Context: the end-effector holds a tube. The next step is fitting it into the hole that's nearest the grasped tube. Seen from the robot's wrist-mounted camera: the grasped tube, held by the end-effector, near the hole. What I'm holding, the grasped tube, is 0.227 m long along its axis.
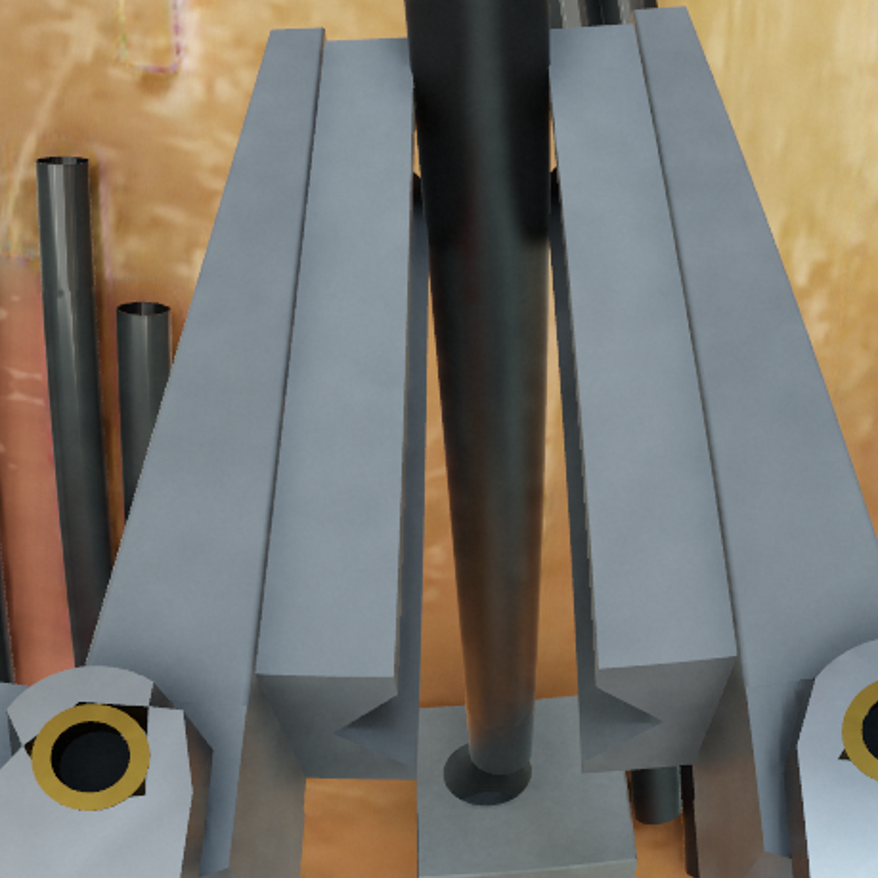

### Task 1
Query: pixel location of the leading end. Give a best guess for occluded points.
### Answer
[501, 750]

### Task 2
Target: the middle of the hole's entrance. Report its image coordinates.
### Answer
[487, 772]

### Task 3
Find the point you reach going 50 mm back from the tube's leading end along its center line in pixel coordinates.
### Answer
[499, 655]

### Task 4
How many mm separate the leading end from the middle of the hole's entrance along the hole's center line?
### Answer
17.8 mm

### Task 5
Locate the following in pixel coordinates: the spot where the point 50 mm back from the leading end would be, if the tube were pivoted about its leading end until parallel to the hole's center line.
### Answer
[497, 616]

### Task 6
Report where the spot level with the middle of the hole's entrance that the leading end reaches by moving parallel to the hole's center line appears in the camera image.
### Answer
[501, 787]

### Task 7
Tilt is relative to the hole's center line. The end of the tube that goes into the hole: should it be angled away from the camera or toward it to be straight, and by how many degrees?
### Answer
Toward the camera, 9°

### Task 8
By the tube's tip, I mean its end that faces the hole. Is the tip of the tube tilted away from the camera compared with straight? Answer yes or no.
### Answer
yes

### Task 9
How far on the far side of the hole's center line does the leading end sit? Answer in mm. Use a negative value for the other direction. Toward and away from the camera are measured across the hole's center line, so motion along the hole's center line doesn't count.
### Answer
-3.9

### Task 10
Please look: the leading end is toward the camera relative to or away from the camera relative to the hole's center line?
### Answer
Toward
